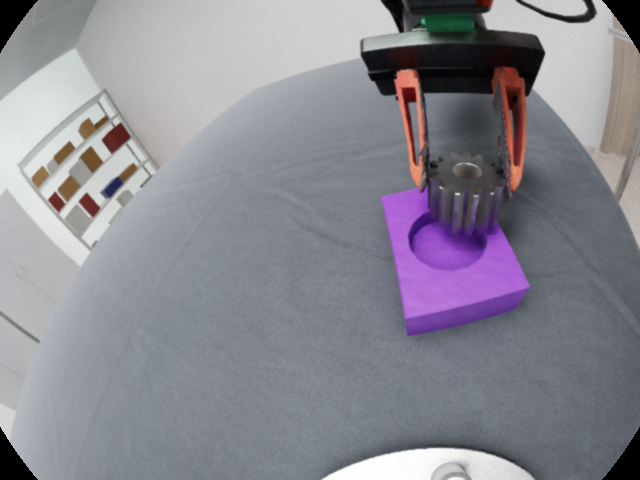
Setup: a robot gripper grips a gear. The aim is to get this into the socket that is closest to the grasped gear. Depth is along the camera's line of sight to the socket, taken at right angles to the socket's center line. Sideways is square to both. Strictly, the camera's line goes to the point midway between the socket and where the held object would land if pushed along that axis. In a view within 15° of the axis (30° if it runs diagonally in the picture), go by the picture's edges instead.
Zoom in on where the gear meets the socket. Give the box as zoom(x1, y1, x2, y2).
zoom(370, 150, 530, 310)
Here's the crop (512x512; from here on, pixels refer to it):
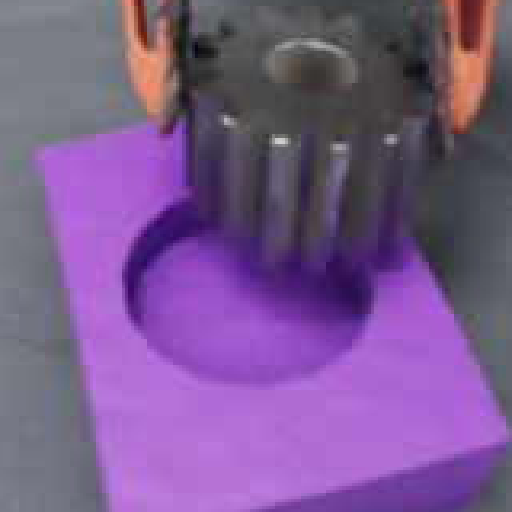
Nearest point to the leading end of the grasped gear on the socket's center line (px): x=249, y=245
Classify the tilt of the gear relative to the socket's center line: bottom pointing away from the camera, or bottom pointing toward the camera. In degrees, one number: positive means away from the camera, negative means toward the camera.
-3.6
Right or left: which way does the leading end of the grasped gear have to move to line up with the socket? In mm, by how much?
Left, 8 mm
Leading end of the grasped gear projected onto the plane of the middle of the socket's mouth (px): x=297, y=220
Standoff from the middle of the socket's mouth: 8 mm
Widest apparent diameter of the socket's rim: 252 px
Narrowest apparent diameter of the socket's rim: 200 px
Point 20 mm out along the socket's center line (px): x=250, y=191
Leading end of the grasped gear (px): x=299, y=190
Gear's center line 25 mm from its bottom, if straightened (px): x=304, y=74
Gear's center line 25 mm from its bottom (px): x=310, y=69
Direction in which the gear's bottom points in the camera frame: [0.28, 0.68, 0.67]
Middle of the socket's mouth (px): x=248, y=275
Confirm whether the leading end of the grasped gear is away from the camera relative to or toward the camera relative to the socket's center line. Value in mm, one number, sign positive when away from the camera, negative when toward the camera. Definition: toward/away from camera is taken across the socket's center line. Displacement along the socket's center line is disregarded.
14
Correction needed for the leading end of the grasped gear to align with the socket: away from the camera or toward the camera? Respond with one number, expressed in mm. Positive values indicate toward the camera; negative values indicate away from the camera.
14
